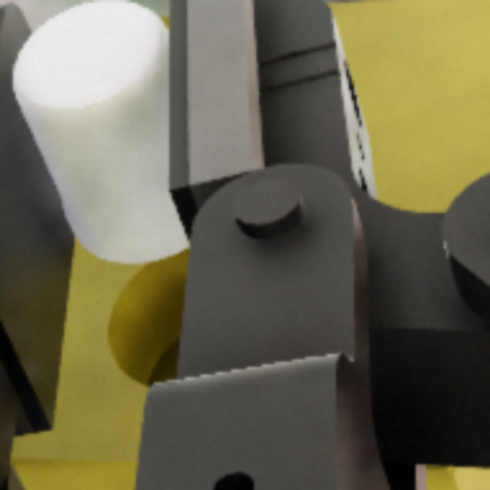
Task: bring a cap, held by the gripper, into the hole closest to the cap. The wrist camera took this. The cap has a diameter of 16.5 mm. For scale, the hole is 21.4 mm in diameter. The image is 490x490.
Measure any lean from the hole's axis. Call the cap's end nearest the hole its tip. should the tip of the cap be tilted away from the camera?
no
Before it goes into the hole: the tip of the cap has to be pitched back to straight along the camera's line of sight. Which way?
Toward the lens
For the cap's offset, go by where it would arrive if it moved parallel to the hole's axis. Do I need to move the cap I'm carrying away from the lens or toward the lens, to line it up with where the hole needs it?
I need to move it away from the lens.
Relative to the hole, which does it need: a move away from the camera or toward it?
away
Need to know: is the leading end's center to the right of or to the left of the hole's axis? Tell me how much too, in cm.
0.0 cm
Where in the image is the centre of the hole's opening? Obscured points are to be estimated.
(204, 309)
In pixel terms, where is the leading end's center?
(153, 196)
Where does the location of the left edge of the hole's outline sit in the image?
(111, 353)
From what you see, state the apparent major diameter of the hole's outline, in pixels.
206
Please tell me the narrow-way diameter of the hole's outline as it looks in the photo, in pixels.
145
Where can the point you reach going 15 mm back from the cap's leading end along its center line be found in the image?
(103, 87)
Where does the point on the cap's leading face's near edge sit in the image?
(179, 253)
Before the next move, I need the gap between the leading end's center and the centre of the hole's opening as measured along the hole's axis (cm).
2.0
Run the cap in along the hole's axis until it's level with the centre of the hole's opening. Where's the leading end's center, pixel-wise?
(216, 332)
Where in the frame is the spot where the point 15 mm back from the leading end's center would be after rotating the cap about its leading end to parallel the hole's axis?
(99, 82)
